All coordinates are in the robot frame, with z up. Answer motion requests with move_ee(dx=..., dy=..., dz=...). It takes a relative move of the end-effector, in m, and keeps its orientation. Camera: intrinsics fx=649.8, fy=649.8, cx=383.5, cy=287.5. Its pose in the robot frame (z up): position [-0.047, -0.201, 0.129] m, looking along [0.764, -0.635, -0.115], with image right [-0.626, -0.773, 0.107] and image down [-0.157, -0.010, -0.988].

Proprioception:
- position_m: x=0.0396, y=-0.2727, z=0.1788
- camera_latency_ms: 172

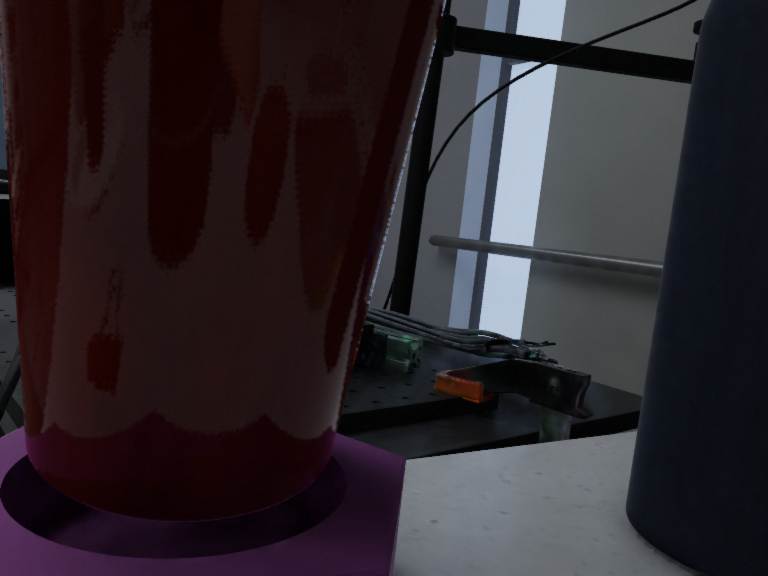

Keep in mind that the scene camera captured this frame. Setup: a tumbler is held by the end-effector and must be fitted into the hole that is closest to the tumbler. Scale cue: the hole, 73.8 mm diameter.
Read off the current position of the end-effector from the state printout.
x=0.0396, y=-0.2727, z=0.1788
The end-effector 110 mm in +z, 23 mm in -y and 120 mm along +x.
move_ee(dx=0.1200, dy=-0.0230, dz=0.1100)
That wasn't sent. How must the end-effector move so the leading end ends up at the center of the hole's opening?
move_ee(dx=-0.0076, dy=0.0032, dz=-0.0067)
